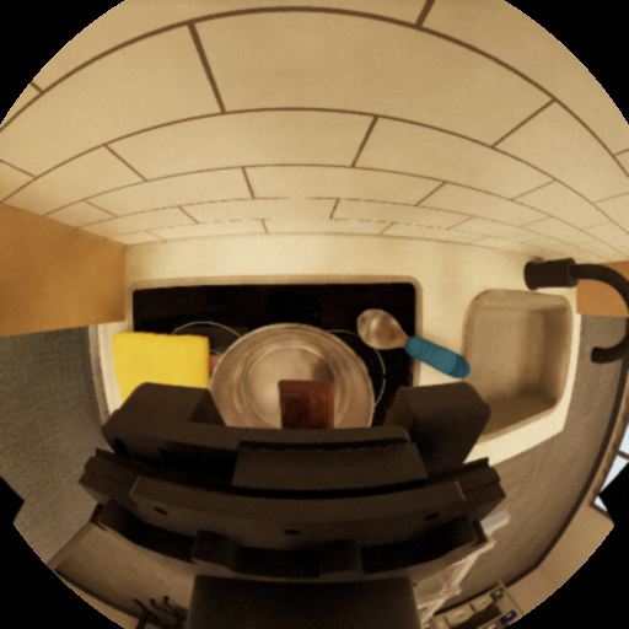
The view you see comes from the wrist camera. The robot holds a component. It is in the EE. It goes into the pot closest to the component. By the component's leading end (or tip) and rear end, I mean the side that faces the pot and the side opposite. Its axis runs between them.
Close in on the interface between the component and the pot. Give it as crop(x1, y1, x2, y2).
crop(140, 150, 490, 500)
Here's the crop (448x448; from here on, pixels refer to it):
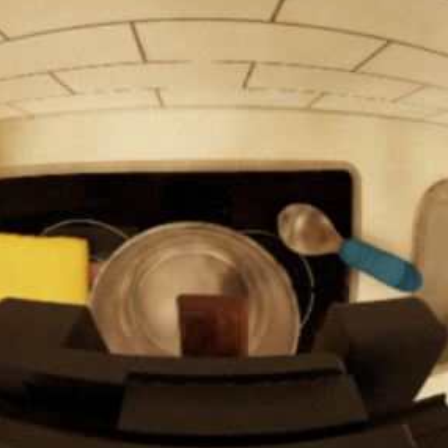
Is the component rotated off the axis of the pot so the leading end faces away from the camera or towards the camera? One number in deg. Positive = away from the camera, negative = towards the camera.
-2
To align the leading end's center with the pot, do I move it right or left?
left
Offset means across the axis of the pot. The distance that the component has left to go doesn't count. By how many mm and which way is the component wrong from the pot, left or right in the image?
11 mm right
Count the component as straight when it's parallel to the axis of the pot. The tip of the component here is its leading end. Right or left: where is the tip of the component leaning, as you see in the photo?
right
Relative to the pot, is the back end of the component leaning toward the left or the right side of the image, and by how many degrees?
Toward the left side, 8 degrees
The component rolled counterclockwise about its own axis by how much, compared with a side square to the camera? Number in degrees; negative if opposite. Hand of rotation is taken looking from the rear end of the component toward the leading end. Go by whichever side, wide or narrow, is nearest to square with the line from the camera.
+11
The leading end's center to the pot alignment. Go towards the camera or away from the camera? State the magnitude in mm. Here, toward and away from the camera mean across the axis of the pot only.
towards, 8 mm
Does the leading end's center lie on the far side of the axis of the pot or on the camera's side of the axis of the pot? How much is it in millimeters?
far side, 8 mm
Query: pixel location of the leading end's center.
(214, 358)
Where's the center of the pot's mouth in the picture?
(192, 334)
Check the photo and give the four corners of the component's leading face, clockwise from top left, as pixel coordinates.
(176, 293), (249, 294), (247, 411), (185, 409)
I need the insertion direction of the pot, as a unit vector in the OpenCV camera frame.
[-0.07, -0.04, 1.00]
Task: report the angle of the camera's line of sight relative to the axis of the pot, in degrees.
24 degrees
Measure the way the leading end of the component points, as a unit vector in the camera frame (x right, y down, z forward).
[0.07, -0.08, 0.99]
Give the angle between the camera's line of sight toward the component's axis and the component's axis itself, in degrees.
31 degrees
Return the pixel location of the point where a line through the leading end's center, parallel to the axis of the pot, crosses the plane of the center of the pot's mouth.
(213, 347)
